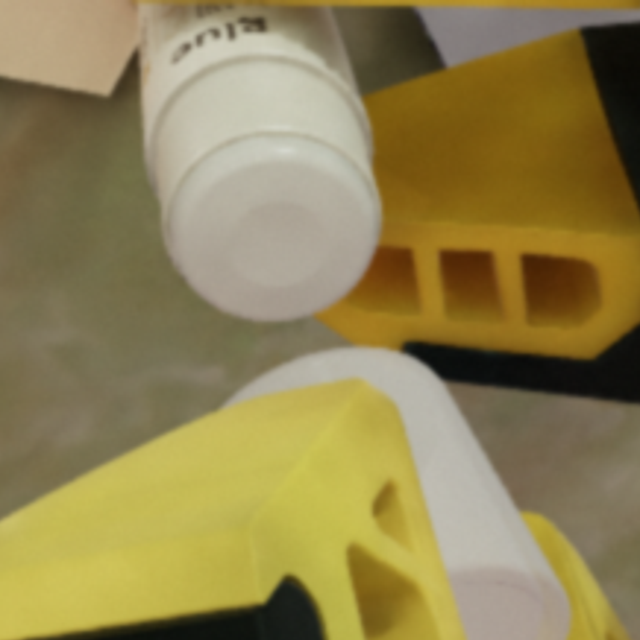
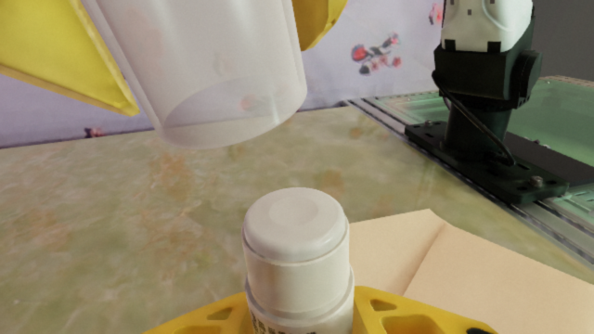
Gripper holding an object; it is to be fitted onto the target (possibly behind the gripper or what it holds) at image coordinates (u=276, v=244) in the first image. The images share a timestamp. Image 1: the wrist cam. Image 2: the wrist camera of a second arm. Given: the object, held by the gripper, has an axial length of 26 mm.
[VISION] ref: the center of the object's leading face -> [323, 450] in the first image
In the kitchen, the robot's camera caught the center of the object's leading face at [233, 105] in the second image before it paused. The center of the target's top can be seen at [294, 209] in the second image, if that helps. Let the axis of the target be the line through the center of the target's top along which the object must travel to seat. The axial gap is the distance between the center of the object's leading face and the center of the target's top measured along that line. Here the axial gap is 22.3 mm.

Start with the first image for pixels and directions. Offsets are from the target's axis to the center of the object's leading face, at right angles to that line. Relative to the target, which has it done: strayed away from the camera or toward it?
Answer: away
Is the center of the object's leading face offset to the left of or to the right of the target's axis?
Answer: right
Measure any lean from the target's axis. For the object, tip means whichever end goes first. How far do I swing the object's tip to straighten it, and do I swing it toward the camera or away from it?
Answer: 8°, away from the camera
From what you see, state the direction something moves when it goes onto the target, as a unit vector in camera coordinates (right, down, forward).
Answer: [-0.19, -0.62, 0.76]
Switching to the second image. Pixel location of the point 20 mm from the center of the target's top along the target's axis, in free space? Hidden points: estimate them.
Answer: [288, 115]
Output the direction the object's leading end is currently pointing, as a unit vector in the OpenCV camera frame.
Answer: [0.19, 0.77, 0.61]
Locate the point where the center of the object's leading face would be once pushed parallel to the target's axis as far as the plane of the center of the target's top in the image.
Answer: [249, 213]
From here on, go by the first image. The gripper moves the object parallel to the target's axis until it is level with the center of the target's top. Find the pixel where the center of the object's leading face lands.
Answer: [299, 316]
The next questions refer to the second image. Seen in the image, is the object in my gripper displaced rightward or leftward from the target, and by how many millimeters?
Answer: Leftward, 9 mm
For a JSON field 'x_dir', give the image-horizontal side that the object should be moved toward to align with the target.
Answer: right
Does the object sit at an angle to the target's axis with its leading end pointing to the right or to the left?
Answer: right
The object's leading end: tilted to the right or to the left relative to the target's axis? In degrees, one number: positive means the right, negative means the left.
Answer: 10
